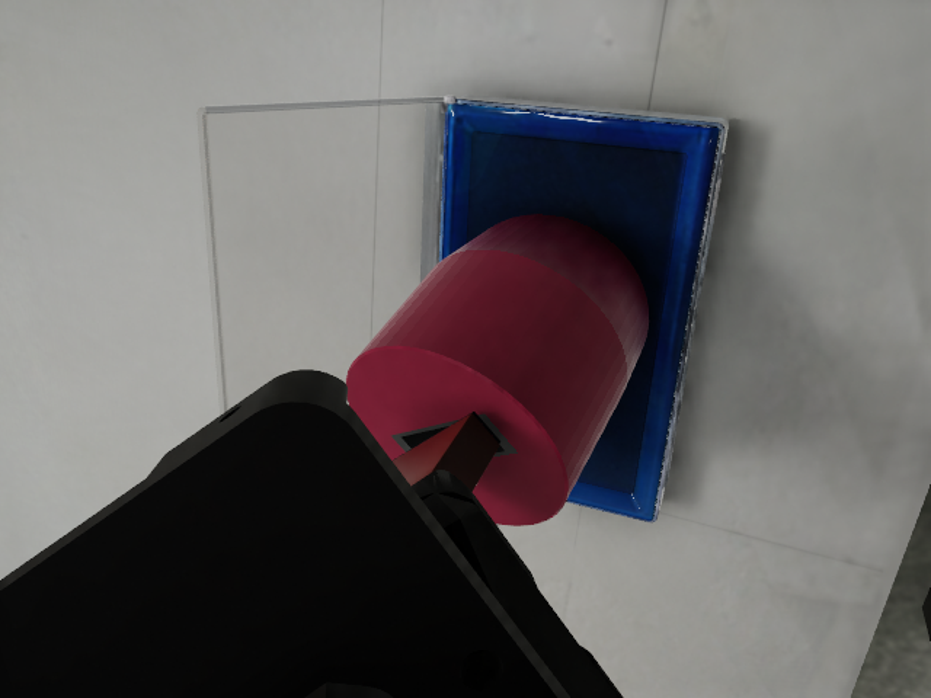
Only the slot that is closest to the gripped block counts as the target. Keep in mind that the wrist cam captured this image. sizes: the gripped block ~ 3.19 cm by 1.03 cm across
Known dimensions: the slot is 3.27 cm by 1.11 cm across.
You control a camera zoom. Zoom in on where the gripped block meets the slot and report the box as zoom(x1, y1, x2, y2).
zoom(360, 360, 570, 570)
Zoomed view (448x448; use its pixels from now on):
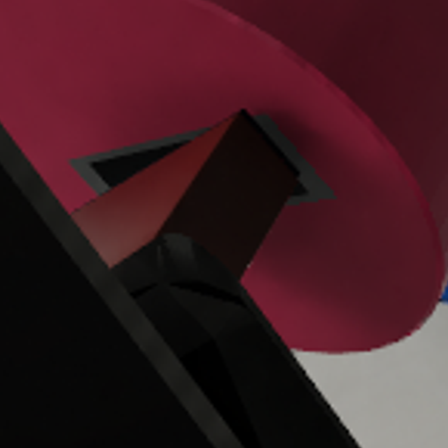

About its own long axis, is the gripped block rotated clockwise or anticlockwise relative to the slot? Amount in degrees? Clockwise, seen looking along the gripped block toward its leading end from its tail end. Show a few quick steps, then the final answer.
Across its leading end, its midline runs from (152, 160) to (209, 225)
Matched to the slot, that would run from (155, 158) to (205, 227)
So it's rolled about 7° anticlockwise
So: 7 deg anticlockwise

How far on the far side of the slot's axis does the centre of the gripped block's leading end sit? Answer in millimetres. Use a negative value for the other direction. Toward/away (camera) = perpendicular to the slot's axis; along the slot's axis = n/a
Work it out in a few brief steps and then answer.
Leading end at (181, 193), slot at (193, 177)
Gap along the axis ≈ 6.9 mm
Pushed straight in, it lands at (210, 150)
Its miss has a component of 32.1 px nearer to the camera
Scale that way ≈ 4.28 px/mm
Offset = 32.1 / 4.28 = 7.5 mm
So: -7.5

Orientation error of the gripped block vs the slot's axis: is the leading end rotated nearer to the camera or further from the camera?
further
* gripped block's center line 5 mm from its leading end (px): (163, 219)
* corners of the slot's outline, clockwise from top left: (88, 163), (251, 125), (310, 193), (142, 223)
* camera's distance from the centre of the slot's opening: 20.6 cm
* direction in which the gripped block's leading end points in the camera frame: [0.38, -0.49, 0.79]
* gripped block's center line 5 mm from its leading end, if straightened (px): (159, 225)
